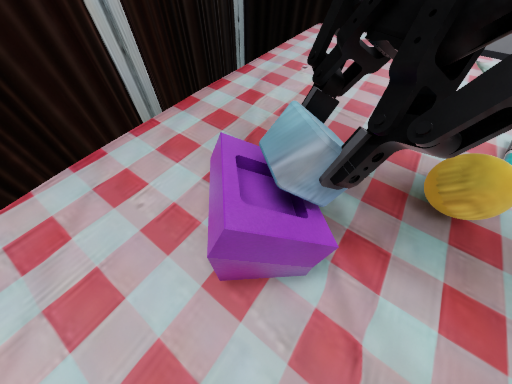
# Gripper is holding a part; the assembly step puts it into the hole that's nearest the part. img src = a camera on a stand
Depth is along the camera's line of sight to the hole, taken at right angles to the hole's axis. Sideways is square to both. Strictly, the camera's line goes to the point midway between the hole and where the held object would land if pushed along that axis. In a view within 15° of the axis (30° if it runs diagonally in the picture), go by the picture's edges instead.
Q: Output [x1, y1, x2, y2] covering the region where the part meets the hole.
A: [190, 110, 360, 280]
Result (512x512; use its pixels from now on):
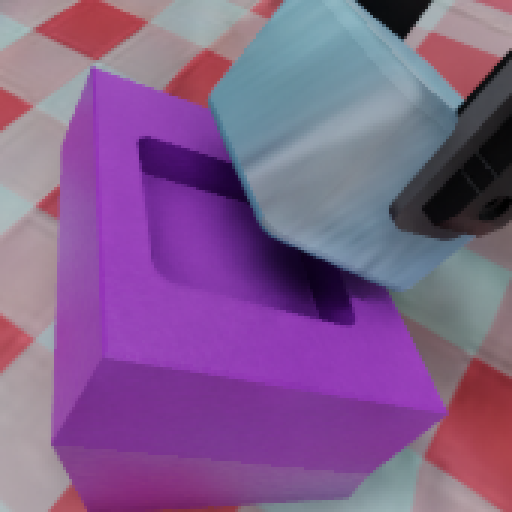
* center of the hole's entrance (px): [246, 225]
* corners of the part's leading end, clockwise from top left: [199, 95], [329, 169], [409, 301], [261, 241]
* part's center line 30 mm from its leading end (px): [393, 108]
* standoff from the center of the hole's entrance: 9 mm
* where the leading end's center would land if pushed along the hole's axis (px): [284, 223]

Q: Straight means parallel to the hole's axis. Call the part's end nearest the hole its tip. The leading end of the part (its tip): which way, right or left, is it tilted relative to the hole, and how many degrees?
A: Left, 9°

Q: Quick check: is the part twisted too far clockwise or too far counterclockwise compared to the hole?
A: counterclockwise

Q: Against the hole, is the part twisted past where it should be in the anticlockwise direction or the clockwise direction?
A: anticlockwise

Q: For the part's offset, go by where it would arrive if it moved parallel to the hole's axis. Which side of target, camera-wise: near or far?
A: Far.

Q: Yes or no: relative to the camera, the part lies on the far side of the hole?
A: Yes

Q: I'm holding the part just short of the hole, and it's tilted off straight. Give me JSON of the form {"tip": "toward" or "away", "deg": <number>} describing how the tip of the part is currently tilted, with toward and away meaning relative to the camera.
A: {"tip": "toward", "deg": 7}
